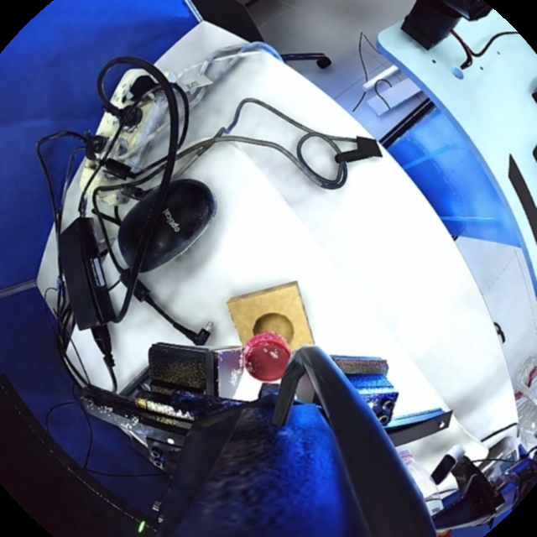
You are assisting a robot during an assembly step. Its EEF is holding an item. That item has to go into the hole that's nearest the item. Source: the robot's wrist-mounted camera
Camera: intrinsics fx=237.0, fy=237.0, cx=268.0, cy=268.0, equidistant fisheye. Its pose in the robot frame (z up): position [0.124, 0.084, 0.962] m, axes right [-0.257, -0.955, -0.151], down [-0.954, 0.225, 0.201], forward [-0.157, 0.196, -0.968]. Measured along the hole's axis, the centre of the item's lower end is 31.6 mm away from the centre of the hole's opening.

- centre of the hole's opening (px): (273,331)
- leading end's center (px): (267,351)
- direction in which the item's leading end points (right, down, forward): [0.00, -0.04, 1.00]
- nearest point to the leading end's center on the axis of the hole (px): (267,351)
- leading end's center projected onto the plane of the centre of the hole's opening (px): (273,332)
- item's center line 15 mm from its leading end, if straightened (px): (263,362)

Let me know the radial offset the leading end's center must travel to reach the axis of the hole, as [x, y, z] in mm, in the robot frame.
[0.1, -0.5, 0.0]

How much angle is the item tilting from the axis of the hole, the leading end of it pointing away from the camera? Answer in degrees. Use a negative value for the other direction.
+11

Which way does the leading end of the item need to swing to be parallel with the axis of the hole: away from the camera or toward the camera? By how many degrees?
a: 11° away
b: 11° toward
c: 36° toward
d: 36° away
b

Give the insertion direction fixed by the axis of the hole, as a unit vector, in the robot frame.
[0.00, 0.00, -1.00]

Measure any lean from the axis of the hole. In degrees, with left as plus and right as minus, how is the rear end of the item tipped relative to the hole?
-6°

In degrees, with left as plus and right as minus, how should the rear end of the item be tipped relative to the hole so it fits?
+6°
